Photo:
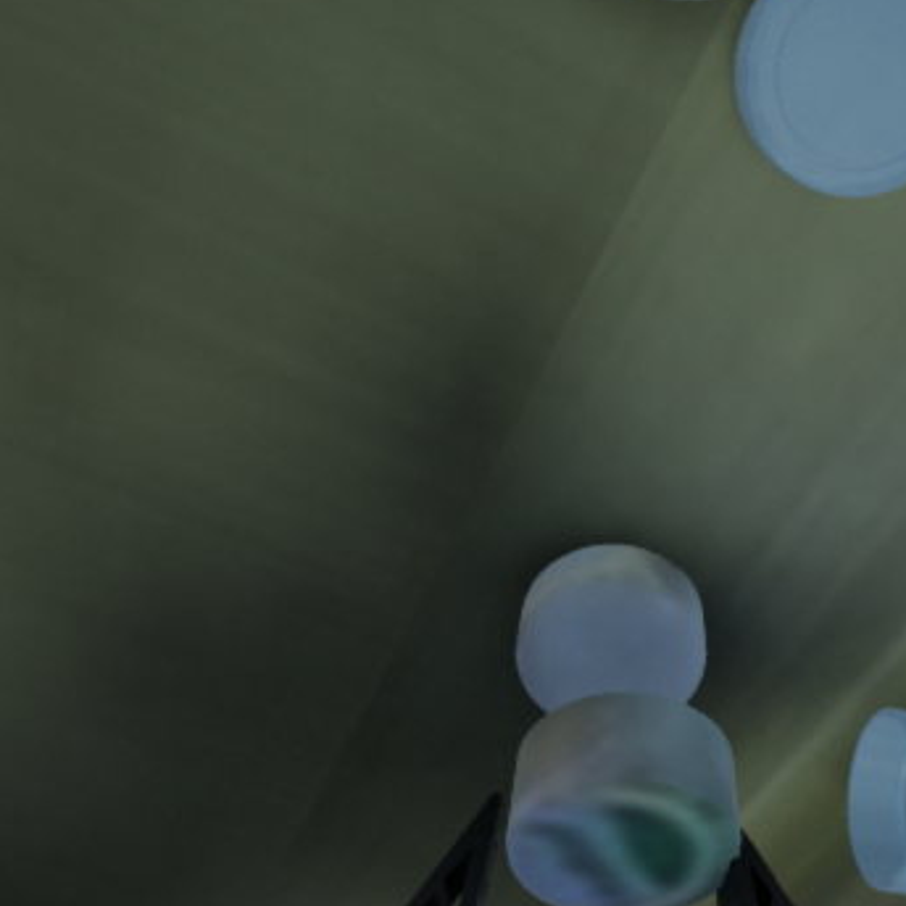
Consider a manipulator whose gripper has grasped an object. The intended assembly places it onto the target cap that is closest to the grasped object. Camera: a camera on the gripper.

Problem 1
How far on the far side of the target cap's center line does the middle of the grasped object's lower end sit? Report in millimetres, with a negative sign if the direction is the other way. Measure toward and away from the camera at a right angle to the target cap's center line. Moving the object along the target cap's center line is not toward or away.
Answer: +0.2
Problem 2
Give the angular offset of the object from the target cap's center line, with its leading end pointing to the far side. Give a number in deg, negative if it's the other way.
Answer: -6
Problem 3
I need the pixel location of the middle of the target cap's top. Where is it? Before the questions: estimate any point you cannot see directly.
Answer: [611, 663]
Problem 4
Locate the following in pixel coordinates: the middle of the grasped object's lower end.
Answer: [625, 766]
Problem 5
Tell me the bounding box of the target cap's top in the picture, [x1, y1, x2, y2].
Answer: [516, 584, 706, 735]
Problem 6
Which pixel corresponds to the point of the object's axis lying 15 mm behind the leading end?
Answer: [623, 858]
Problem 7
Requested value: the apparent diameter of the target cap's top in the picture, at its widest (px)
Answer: 190 px
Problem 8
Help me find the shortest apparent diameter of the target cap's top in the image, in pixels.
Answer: 151 px
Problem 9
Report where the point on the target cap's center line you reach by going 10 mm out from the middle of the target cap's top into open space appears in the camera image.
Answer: [609, 703]
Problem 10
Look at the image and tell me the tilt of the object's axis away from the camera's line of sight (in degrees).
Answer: 52 degrees
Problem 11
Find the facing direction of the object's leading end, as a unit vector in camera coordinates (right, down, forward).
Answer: [-0.03, -0.51, 0.86]
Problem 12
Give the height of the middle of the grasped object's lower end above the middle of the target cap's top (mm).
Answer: 23.4 mm
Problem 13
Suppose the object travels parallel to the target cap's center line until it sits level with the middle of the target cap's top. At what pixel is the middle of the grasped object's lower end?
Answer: [627, 664]
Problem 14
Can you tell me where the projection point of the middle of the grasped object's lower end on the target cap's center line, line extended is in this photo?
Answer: [606, 765]
